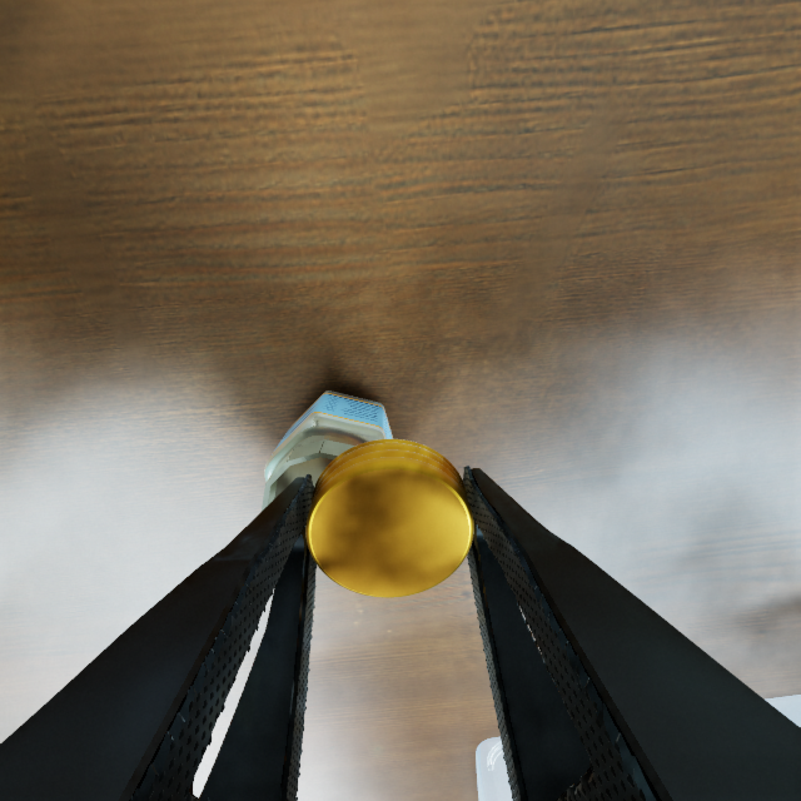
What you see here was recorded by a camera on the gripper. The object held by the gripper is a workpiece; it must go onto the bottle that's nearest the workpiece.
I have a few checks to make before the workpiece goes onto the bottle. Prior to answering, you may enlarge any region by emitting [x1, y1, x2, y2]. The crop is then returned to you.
[160, 260, 640, 740]
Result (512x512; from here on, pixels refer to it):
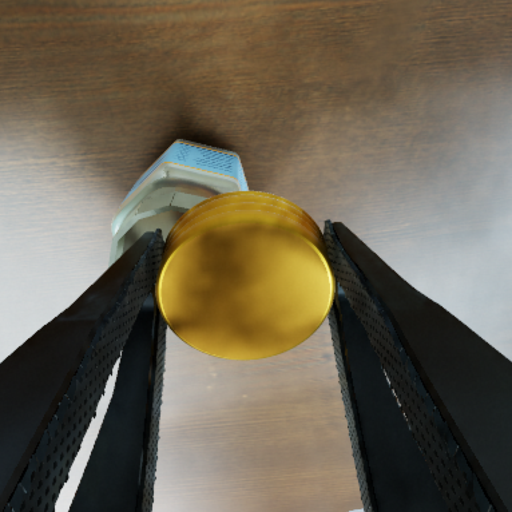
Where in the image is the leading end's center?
[245, 263]
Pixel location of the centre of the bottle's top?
[176, 266]
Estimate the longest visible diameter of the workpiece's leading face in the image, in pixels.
165
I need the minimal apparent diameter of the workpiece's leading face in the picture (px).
137
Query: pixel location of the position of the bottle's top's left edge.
[108, 259]
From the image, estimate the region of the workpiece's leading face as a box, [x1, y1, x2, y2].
[162, 189, 327, 327]
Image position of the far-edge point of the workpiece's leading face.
[234, 326]
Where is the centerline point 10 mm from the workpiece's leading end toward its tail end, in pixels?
[246, 291]
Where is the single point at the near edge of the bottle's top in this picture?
[182, 206]
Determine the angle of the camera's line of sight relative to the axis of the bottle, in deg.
36
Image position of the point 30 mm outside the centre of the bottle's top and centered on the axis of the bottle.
[149, 363]
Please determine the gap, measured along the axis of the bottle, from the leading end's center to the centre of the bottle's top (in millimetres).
4
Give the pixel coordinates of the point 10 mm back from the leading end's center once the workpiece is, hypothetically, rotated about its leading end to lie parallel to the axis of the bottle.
[245, 290]
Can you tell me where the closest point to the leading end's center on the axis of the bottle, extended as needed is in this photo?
[173, 277]
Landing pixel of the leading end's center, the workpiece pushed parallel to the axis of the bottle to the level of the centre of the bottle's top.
[245, 253]
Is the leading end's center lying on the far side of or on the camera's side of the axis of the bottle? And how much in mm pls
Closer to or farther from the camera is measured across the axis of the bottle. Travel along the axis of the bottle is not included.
6 mm to the camera's side
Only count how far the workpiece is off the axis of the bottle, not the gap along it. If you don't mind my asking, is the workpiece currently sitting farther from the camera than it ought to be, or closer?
closer
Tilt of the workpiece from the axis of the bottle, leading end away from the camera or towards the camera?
towards
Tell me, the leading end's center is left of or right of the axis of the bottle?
right
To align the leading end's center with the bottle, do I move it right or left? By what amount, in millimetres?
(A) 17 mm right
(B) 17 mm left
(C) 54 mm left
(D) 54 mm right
B
